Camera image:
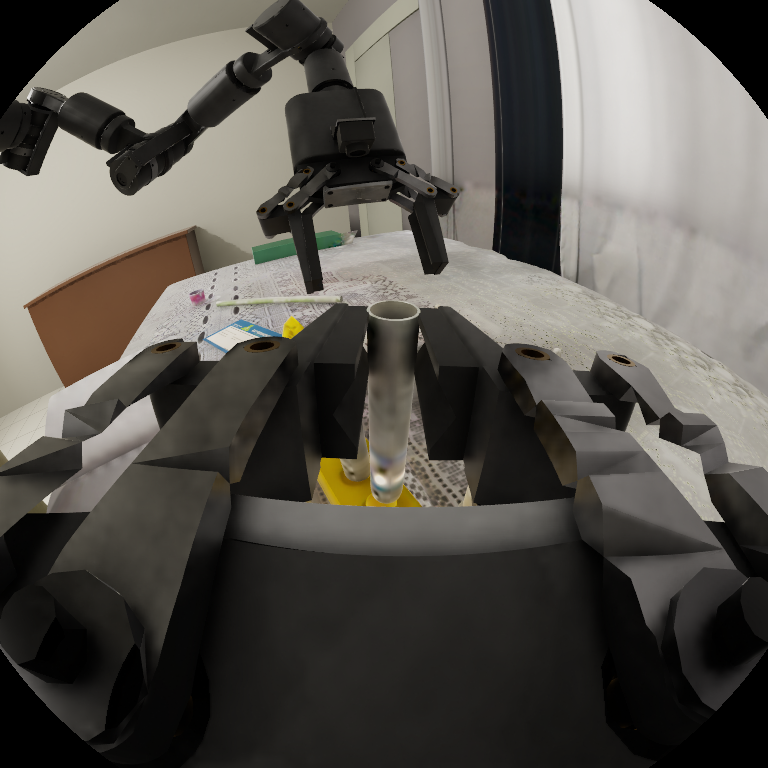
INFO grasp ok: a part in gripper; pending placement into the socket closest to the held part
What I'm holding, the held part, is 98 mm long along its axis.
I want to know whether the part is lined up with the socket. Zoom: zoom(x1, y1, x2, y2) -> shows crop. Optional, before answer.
zoom(330, 360, 480, 510)
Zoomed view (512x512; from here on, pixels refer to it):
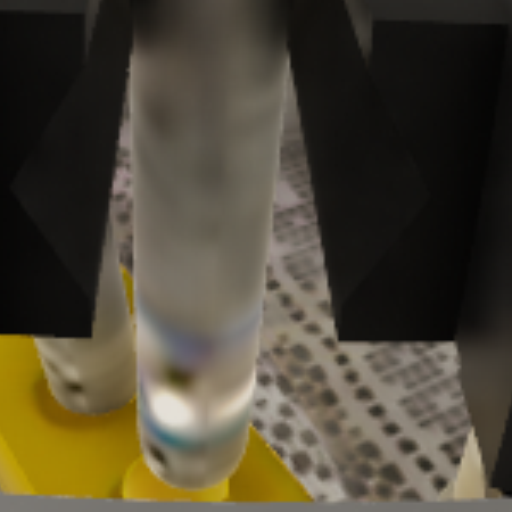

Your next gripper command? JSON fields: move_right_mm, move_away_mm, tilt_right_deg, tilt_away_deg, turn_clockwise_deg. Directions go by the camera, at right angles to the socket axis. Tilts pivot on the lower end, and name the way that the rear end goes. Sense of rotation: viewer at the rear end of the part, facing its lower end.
{"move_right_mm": -3.1, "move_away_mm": 3.0, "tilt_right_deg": -5, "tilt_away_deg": 0, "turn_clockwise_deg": 0}
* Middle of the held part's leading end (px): [192, 459]
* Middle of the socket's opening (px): [175, 486]
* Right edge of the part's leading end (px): [236, 455]
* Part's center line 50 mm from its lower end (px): [202, 216]
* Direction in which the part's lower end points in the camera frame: [-0.02, 0.81, 0.59]
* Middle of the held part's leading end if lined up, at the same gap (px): [169, 445]
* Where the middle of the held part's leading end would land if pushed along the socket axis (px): [196, 500]
